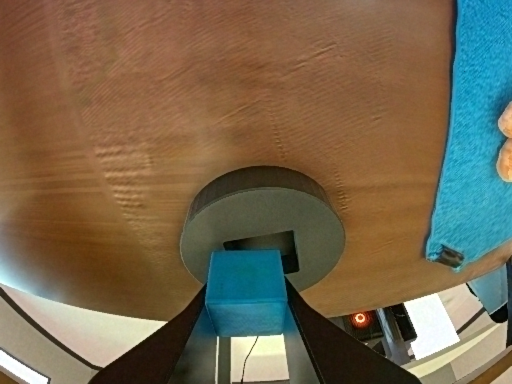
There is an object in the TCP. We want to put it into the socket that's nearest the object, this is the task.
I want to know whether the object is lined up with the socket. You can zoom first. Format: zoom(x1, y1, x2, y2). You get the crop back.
zoom(130, 140, 330, 340)
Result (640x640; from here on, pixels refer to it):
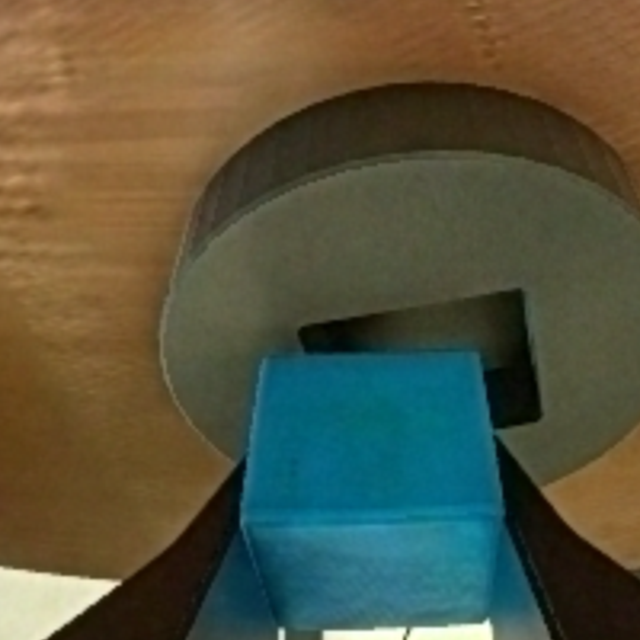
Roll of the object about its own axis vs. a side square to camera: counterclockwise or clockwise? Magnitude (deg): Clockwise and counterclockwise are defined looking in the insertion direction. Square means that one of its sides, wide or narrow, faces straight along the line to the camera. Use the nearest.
Counterclockwise, 2°
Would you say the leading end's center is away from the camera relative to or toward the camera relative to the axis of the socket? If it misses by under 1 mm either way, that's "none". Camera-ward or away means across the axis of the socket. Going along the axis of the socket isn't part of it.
Toward
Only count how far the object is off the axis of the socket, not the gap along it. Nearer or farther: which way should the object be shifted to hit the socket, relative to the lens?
Farther
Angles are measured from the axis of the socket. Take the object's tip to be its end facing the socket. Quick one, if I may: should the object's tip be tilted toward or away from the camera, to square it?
Toward
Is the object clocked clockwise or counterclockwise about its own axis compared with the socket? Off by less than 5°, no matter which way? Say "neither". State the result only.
Clockwise
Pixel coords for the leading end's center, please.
(374, 418)
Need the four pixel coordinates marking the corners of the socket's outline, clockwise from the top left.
(293, 326), (528, 286), (544, 421), (348, 452)
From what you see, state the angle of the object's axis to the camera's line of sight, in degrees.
47°
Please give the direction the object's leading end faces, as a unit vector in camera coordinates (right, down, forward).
[-0.04, -0.48, 0.88]
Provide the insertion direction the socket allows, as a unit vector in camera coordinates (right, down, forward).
[-0.04, -0.56, 0.83]
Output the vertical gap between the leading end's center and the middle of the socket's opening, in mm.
9.0 mm
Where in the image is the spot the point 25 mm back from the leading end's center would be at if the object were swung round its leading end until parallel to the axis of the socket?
(378, 568)
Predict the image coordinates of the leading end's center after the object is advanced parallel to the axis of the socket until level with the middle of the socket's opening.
(373, 373)
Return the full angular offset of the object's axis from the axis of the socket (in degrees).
5°
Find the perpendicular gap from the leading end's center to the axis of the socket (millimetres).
9.0 mm
